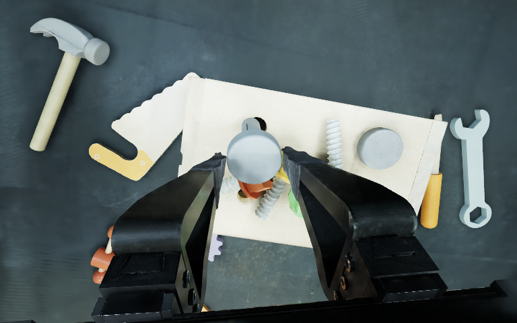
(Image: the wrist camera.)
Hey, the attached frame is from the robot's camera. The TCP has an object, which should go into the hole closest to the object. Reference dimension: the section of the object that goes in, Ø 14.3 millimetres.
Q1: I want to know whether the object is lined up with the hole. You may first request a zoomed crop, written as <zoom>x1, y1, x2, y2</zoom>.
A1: <zoom>200, 80, 300, 180</zoom>
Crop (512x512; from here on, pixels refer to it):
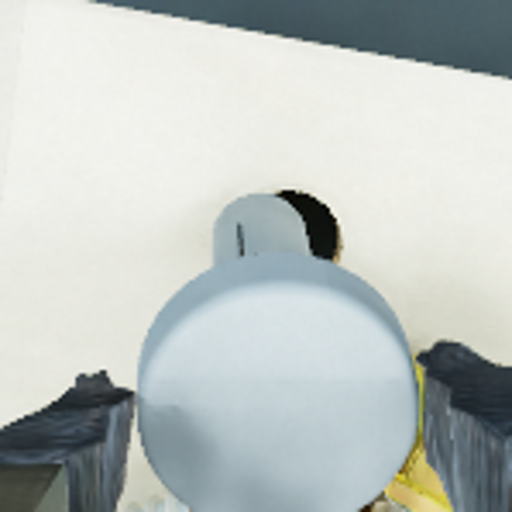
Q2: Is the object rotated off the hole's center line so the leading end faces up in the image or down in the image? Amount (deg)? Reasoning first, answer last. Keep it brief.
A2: Leading end at (258, 237)
50 mm back along its center line: (277, 399)
If it were straight, that would be at (257, 275)
The difference has a component of 128.1 px down in the image
At about 8.75 px/mm, that's 128.1 / 8.75 = 14.6 mm
Its tail end leans asin(14.6 / 50) = 17° that way, so its leading end points up in the image
=> Up, 17 degrees
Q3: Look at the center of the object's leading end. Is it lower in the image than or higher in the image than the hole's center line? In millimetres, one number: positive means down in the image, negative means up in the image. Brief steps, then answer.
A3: Leading end at (258, 237), hole at (289, 244)
Gap along the axis ≈ 4.1 mm
Pushed straight in, it lands at (258, 234)
Its miss has a component of 9.3 px up in the image
Scale that way ≈ 6.63 px/mm
Offset = 9.3 / 6.63 = 1.4 mm
=> -1.4
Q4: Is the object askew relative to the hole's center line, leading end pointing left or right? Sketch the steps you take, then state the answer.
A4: Leading end at (258, 237)
50 mm back along its center line: (277, 399)
If it were straight, that would be at (257, 275)
The difference has a component of 19.6 px right
At about 8.79 px/mm, that's 19.6 / 8.79 = 2.2 mm
Its tail end leans asin(2.2 / 50) = 3° that way, so its leading end points left
=> Left
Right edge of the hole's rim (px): (342, 244)
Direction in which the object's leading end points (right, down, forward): [-0.07, -0.50, 0.87]
